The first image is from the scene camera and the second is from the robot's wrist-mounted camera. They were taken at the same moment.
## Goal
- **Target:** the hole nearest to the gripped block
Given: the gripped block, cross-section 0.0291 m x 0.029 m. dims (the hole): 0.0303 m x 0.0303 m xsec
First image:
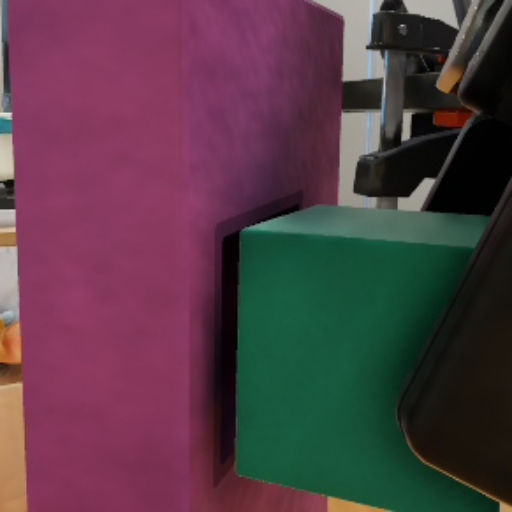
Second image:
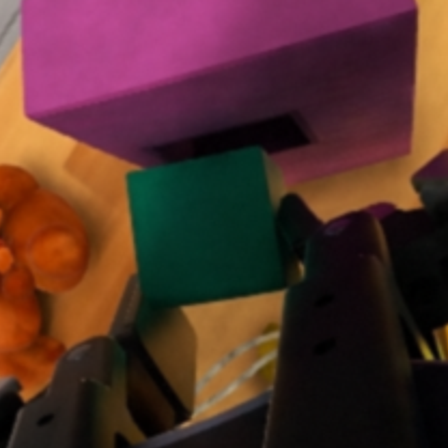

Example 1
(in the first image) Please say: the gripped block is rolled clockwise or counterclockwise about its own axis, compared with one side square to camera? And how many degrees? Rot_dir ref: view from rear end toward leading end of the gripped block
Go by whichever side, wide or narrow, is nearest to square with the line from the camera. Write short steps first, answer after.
Across its leading end, its midline runs from [277, 424] to [282, 214]
Square to the camera, that would run from [265, 433] to [293, 215]
So it's rolled about 18° counterclockwise
Final answer: 18° counterclockwise

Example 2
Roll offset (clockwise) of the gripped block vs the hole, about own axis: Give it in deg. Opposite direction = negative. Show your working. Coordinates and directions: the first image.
Across its leading end, its midline runs from [277, 424] to [282, 214]
Matched to the hole, that would run from [278, 422] to [281, 214]
So it's rolled about 3° clockwise
Final answer: +3

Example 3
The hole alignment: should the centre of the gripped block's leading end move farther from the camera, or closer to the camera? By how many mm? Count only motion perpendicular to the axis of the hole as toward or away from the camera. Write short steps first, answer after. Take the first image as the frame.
The first image: leading end at [279, 321], hole at [264, 318]
The second image: leading end at [209, 171], hole at [237, 146]
Let g be the gap along the axis, d the offset away from the first image's camera, and s the offset downward in the first image
s ≈ 0.1 mm
In the first image it looks 2.1 mm out along the axis: 0.94 g + 0.34 d = 2.1
In the second image it looks -7.2 mm across the axis (right is positive): 0.99 d - 0.13 s = -7.2
Solving: g = 4.9 mm, d = -7.3 mm
Final answer: 7.3 mm farther

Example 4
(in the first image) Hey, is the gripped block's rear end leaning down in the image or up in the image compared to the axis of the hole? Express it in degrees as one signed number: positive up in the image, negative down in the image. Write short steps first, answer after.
Leading end at [279, 321]
10 mm back along its center line: [352, 331]
If it were straight, that would be at [352, 331]
The difference has a component of 0.5 px up in the image
At about 7.87 px/mm, that's 0.5 / 7.87 = 0.1 mm
Its rear end leans asin(0.1 / 10) = 1° that way, so its leading end points down in the image
Final answer: +1

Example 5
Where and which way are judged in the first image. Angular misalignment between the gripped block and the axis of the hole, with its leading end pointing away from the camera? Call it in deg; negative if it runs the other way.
+1
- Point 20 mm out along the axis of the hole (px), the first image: [400, 338]
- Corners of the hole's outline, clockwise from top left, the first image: [222, 237], [299, 203], [295, 375], [220, 467]
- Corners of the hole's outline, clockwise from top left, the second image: [150, 148], [289, 114], [311, 143], [196, 170]
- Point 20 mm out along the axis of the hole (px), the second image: [253, 232]
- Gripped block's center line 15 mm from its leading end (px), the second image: [219, 236]
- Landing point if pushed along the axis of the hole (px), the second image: [205, 151]
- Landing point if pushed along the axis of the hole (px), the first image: [247, 316]
